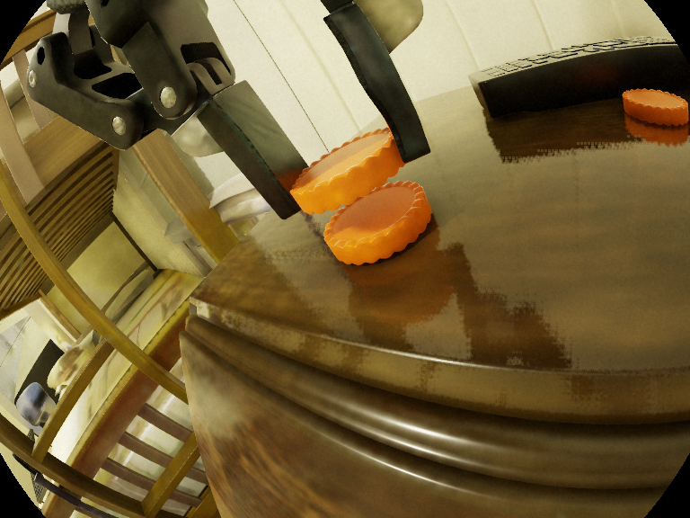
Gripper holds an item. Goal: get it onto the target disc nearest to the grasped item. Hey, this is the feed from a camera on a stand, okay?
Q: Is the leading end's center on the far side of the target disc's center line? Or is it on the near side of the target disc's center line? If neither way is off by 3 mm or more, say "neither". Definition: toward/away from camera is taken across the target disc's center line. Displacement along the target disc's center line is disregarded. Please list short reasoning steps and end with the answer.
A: Leading end at (353, 178), target disc at (371, 209)
Gap along the axis ≈ 11.1 mm
Pushed straight on, it lands at (372, 211)
Its miss has a component of 2.4 px to the near side
Scale that way ≈ 1.45 px/mm
Offset = 2.4 / 1.45 = 1.7 mm
=> neither
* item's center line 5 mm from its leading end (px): (344, 162)
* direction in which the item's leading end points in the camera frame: [0.49, 0.71, 0.51]
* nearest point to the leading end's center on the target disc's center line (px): (353, 176)
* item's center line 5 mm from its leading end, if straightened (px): (344, 162)
